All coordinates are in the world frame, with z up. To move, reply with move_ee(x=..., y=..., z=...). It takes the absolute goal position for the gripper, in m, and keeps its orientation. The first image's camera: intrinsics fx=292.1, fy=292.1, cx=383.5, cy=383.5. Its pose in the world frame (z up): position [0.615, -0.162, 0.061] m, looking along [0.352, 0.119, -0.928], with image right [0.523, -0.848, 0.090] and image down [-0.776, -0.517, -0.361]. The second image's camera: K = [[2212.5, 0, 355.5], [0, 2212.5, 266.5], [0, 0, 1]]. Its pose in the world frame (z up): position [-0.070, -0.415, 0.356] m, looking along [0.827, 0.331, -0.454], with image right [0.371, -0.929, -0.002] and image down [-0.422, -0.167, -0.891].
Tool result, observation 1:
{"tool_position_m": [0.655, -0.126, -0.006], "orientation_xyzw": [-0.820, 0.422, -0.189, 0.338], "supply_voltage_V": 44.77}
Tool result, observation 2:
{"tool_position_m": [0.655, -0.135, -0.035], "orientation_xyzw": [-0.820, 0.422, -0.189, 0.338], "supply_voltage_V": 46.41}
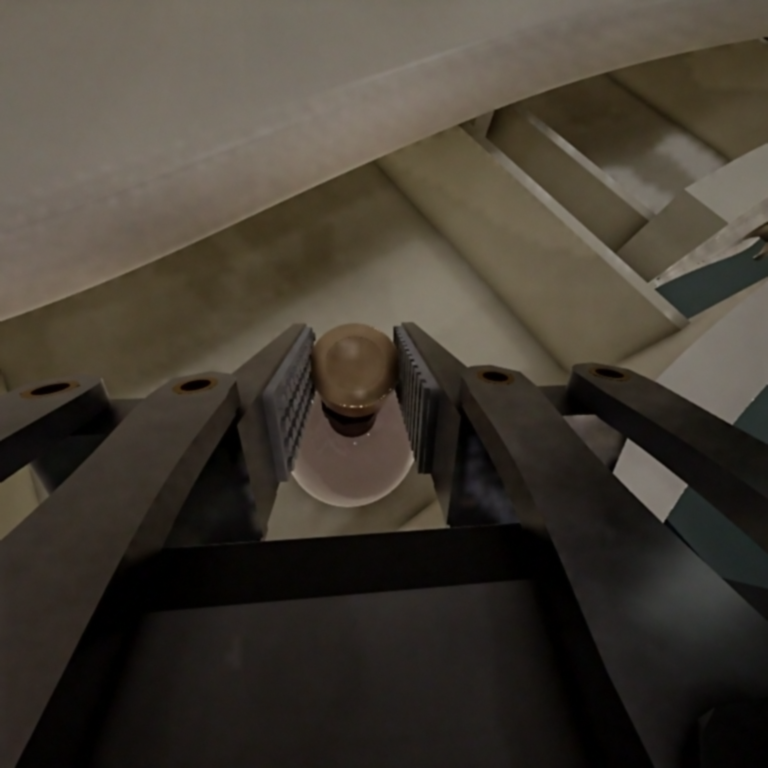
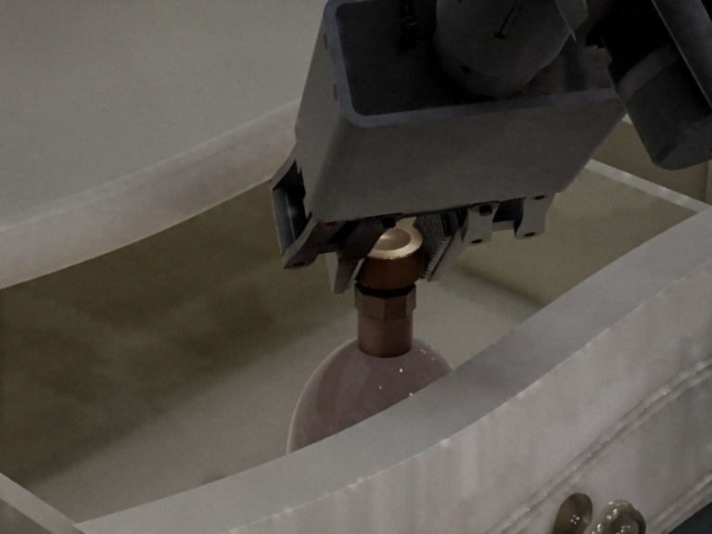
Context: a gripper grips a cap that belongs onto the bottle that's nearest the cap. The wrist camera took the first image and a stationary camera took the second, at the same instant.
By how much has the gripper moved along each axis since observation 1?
[0.000, -0.009, -0.029]

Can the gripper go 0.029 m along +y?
move_ee(x=0.655, y=-0.106, z=-0.035)
